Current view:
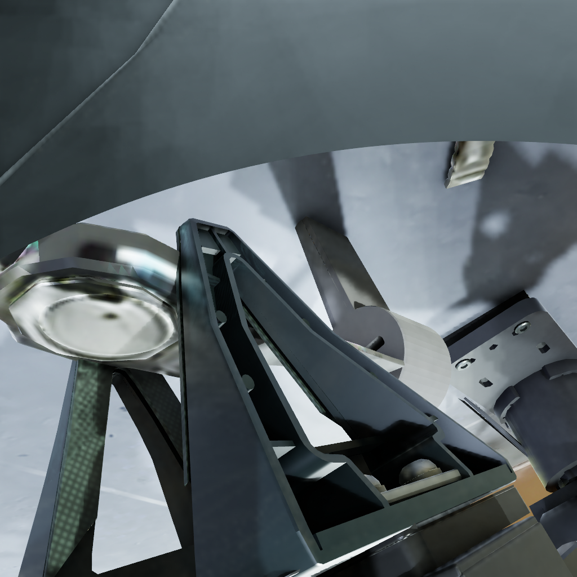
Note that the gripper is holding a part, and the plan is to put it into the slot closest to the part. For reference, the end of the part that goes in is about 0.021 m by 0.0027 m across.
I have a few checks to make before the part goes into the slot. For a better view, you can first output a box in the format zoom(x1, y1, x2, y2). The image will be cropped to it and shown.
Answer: zoom(200, 230, 490, 520)
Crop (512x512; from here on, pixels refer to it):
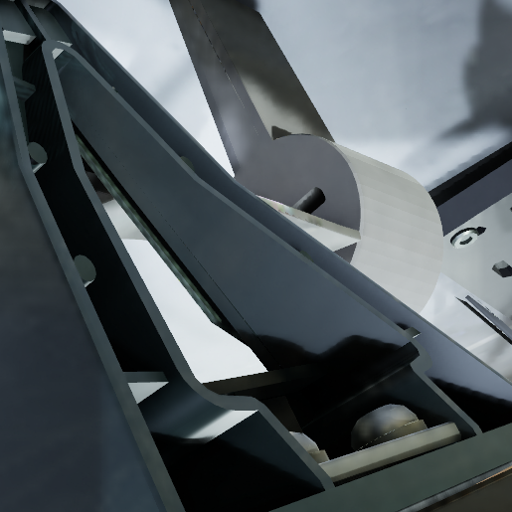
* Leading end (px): [317, 253]
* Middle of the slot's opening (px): [283, 226]
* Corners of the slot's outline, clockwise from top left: [241, 250], [318, 183], [326, 200], [248, 267]
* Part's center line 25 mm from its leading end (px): [226, 224]
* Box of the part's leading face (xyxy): [276, 229, 361, 276]
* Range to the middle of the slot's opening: 20.8 cm
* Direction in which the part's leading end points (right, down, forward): [0.73, 0.30, 0.62]
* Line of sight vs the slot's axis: 43 deg
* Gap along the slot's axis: 0.8 mm
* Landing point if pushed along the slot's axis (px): [320, 254]
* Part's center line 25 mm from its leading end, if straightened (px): [226, 226]

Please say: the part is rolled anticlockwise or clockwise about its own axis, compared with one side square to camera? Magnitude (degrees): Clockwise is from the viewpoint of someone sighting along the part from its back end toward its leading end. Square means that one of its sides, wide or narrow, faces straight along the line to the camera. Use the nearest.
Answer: 34 deg anticlockwise

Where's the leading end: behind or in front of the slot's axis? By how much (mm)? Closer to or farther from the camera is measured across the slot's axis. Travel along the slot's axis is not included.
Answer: 11.2 mm in front

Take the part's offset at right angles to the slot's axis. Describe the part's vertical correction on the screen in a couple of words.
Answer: Move it up

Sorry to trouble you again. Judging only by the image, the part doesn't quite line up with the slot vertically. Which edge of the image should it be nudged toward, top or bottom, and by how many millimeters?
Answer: Top, 3.1 mm

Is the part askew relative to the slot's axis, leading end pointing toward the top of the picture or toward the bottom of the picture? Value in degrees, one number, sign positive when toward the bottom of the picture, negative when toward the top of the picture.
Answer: 1

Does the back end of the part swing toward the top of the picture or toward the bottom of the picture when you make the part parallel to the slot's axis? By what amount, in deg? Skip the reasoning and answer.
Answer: 1 deg down

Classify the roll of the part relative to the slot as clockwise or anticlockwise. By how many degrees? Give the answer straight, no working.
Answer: 16 deg clockwise

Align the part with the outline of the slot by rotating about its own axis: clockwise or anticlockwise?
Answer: Anticlockwise
